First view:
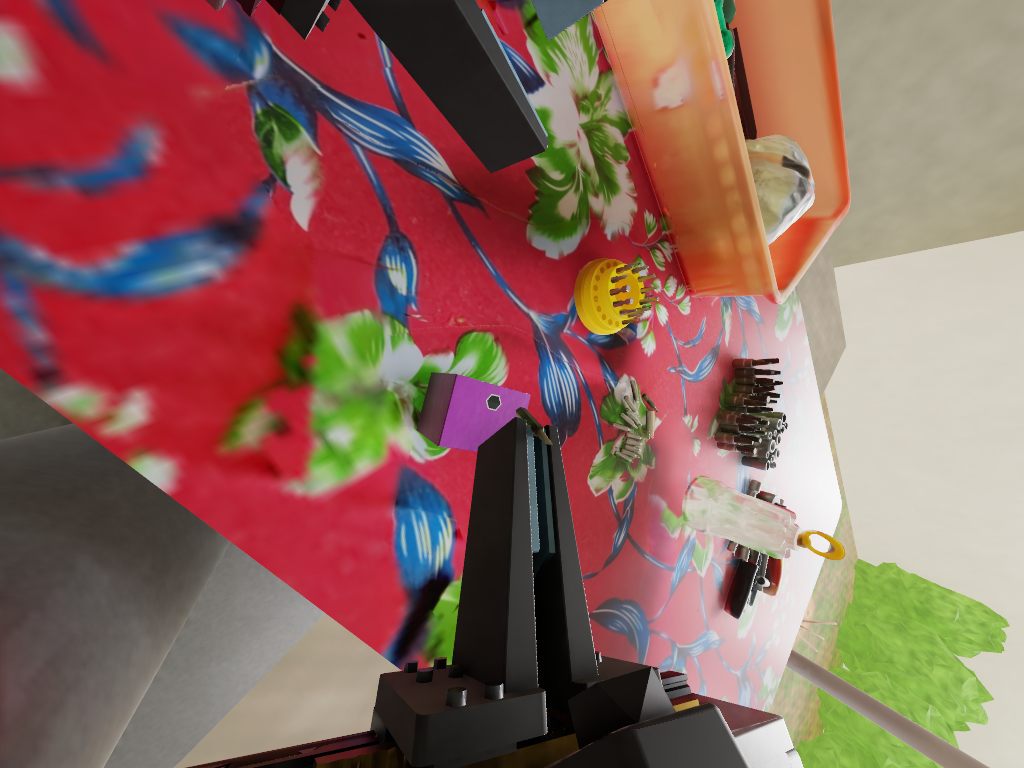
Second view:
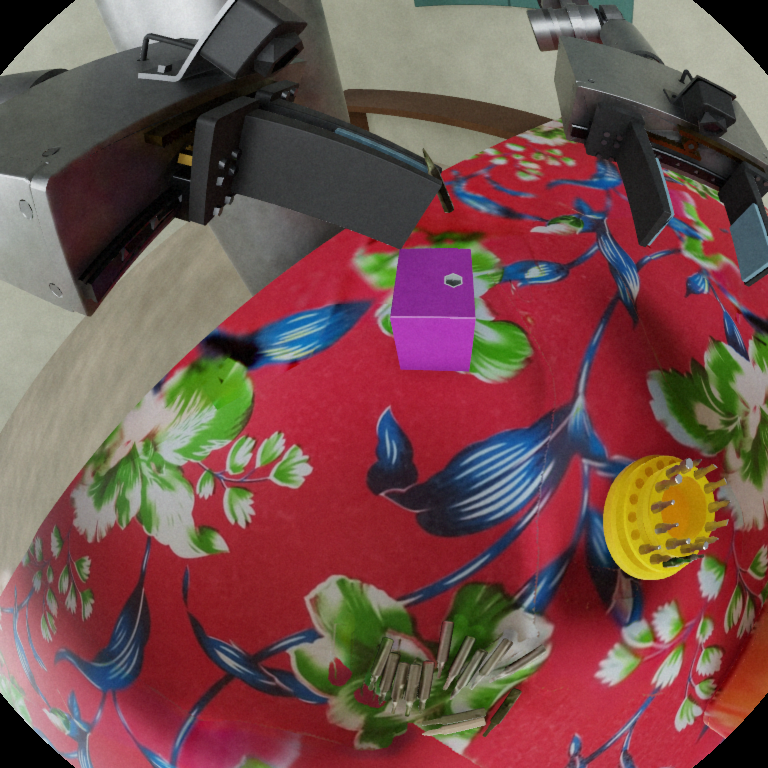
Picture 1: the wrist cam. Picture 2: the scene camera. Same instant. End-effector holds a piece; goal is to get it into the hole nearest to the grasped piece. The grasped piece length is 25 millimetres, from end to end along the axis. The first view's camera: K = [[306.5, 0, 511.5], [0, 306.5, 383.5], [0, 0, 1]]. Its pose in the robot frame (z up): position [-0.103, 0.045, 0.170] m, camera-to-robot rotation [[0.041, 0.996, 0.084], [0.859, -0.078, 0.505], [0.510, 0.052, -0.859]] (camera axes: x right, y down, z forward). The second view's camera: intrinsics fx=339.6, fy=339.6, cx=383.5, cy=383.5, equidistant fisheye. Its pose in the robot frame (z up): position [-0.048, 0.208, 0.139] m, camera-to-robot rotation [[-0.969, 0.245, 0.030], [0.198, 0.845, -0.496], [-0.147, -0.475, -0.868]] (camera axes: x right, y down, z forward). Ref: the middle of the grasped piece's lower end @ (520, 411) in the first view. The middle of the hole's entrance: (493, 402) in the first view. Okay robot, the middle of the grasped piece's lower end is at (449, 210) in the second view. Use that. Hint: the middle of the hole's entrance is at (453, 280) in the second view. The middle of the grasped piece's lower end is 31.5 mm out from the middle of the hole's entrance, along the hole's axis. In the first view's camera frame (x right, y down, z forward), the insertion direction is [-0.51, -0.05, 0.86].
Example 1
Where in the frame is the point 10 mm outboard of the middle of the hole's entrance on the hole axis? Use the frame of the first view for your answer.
(504, 404)
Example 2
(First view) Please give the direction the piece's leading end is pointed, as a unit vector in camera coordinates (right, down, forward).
[-0.33, -0.32, 0.89]
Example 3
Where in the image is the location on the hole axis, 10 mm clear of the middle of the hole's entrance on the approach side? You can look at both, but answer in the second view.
(453, 262)
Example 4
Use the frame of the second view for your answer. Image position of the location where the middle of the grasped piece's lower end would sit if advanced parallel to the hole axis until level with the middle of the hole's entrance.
(450, 272)
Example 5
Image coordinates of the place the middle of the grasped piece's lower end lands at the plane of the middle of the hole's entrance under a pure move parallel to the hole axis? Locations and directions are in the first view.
(485, 402)
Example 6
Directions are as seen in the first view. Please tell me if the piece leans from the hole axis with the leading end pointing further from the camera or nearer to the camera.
further
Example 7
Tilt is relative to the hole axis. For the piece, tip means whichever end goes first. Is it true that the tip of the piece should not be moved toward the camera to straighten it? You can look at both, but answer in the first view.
No
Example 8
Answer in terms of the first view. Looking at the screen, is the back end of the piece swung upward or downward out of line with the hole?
downward
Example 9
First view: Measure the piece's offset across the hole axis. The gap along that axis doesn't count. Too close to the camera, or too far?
Too close.
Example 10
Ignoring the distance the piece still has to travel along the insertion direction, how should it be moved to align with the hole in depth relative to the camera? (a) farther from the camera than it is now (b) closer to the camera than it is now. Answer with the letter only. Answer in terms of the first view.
a
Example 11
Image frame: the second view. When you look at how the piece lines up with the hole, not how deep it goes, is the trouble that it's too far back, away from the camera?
Yes
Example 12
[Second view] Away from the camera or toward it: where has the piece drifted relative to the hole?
Away from it
